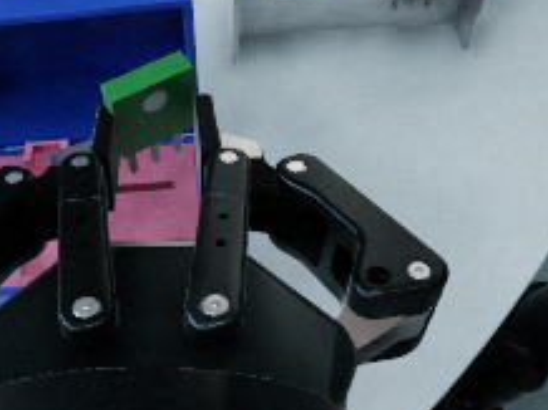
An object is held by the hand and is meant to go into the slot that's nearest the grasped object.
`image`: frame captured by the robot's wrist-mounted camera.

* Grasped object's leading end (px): (156,162)
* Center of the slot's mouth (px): (145,187)
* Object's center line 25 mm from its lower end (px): (152,126)
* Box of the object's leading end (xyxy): [131, 149, 181, 175]
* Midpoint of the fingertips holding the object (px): (156,118)
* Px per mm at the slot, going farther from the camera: 2.0
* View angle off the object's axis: 32.1°
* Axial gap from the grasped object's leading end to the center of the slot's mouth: 16 mm
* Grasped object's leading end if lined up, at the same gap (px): (141,167)
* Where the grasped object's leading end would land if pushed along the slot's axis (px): (159,182)
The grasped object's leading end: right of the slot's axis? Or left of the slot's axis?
Right
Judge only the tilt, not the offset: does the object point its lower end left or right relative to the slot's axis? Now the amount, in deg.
1.6° left
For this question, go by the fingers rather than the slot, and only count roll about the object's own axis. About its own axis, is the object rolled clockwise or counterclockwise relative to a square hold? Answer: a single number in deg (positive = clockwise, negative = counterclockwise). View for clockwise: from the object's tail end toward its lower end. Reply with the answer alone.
-27.0
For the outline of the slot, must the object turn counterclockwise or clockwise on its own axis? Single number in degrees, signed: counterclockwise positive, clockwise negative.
-25.2
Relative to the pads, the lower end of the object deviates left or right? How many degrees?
1.1° right
